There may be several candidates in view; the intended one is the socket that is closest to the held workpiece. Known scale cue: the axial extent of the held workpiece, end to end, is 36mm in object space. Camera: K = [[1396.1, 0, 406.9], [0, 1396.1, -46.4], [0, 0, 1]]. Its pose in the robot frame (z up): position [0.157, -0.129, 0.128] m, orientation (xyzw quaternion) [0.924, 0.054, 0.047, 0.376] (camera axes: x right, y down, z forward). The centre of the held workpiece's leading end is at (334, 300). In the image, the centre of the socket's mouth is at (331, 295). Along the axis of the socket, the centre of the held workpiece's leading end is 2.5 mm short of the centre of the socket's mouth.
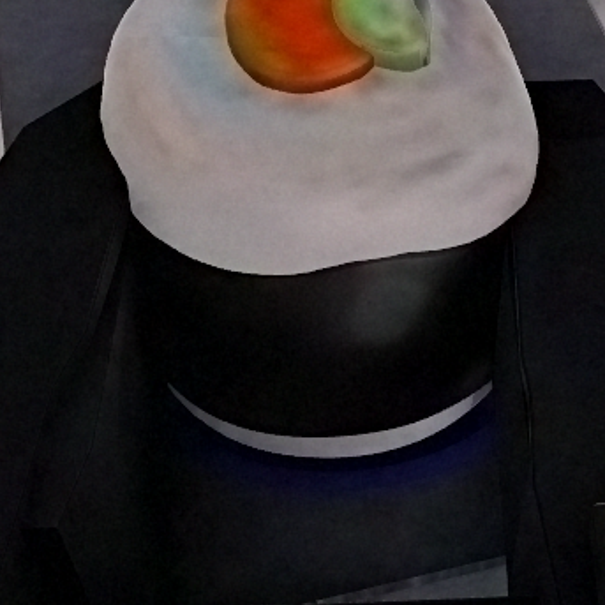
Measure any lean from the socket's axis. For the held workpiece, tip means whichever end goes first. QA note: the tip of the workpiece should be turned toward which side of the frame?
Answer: Left
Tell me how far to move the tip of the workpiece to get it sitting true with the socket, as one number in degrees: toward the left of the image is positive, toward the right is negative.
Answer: 8°
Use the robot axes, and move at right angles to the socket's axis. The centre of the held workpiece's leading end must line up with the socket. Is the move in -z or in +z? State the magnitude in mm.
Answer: 2.0 mm -z
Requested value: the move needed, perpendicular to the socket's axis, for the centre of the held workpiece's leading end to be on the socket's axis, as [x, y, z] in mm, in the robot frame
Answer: [0.0, 0.0, -2.0]
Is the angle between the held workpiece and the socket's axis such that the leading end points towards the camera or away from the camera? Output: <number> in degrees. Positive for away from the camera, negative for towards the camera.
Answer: -1
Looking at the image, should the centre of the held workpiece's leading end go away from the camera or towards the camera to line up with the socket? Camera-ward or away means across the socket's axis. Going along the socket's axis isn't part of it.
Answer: Away
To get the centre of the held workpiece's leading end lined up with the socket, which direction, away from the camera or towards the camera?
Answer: Away
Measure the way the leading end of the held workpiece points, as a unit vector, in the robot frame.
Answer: [0.13, -0.99, 0.04]
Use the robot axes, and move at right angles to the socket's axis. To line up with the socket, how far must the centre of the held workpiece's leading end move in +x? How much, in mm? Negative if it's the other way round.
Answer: 0.0
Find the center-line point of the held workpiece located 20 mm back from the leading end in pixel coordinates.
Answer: (327, 161)
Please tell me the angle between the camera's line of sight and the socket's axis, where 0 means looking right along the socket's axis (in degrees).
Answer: 32
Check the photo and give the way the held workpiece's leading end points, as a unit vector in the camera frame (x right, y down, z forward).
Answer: [-0.01, 0.74, 0.67]
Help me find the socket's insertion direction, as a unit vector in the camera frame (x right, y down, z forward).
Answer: [-0.14, 0.71, 0.69]
